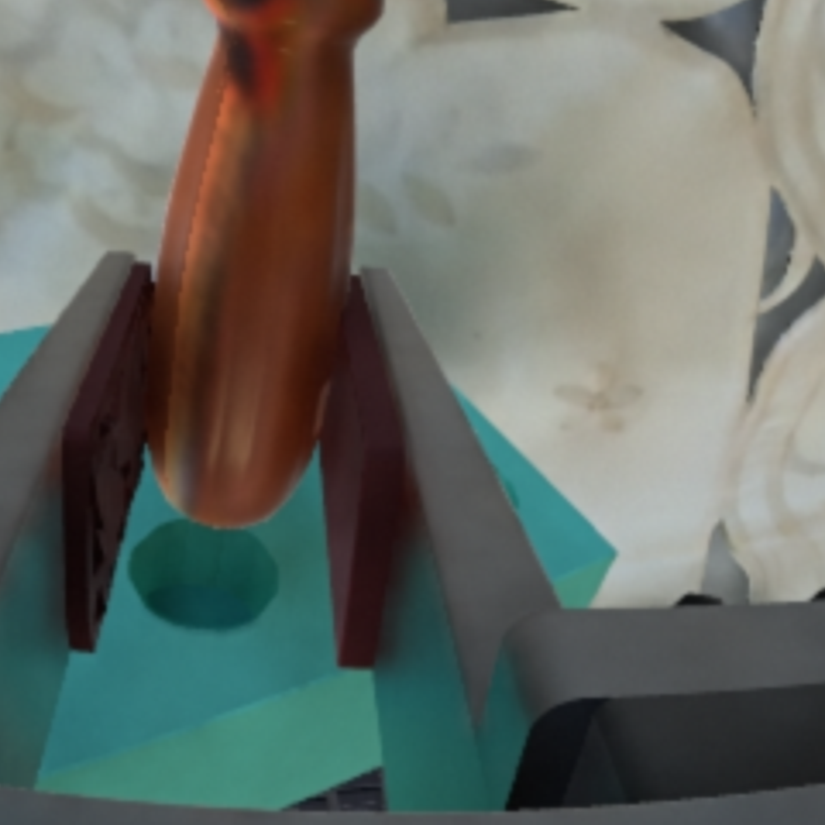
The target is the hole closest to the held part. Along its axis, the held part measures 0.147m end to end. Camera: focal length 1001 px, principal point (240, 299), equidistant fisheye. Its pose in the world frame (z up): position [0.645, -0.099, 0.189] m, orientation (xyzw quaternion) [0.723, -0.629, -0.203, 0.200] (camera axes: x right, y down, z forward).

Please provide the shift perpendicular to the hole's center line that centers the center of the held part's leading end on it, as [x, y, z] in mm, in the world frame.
[0.0, 0.2, -11.1]
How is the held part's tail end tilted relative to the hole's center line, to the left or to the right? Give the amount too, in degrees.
left, 1°
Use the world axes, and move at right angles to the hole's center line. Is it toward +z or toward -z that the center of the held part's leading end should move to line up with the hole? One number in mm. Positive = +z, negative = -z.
-11.1
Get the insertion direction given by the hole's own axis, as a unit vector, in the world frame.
[-1.00, 0.00, 0.00]
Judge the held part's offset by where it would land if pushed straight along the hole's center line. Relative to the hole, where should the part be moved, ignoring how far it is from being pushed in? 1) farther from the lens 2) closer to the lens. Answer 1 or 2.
1
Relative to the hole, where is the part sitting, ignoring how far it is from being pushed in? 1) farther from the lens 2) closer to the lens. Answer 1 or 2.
2
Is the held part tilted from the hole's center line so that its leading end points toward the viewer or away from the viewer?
toward
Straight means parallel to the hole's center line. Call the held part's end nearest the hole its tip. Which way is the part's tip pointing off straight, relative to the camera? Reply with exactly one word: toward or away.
toward
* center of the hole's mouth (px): (204, 571)
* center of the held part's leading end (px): (221, 501)
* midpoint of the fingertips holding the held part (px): (242, 353)
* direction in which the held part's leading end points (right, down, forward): [-0.12, 0.86, 0.50]
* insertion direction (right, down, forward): [-0.13, 0.83, 0.55]
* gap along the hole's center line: 25.8 mm
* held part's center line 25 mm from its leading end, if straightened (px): (248, 330)
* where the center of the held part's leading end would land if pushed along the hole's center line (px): (199, 631)
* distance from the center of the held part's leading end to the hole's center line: 11.1 mm
